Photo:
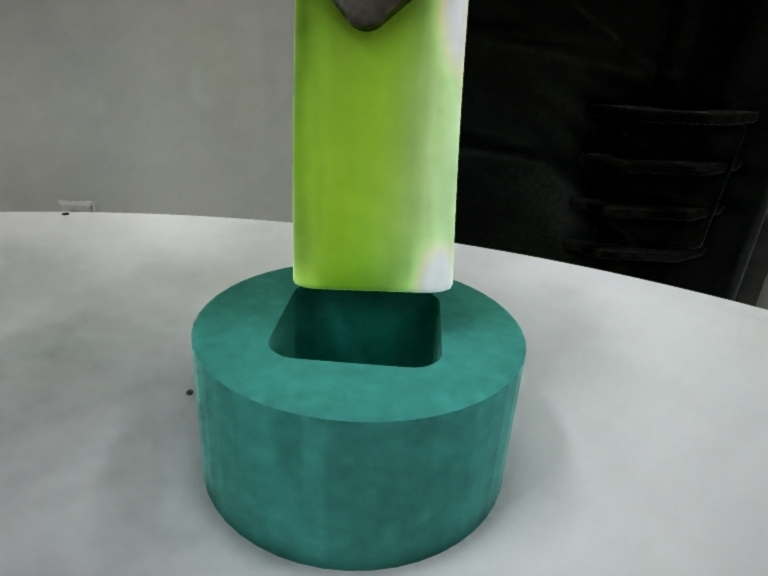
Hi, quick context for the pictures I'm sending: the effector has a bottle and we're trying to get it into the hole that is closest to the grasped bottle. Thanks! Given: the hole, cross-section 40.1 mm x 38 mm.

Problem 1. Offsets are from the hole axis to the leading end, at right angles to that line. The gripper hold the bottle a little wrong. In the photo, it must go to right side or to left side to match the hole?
Left side

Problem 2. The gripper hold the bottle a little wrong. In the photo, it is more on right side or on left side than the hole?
Right side

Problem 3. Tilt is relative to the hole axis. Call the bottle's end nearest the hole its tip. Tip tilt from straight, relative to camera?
12° toward the camera.

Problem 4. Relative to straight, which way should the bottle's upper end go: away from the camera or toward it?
Its upper end should go toward the camera.

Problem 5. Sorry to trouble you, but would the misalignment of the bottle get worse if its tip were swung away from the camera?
No

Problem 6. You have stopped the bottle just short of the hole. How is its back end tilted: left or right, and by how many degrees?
Left, 2°

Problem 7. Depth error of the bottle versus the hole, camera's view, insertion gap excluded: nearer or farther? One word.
farther

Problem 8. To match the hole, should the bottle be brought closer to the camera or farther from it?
Closer
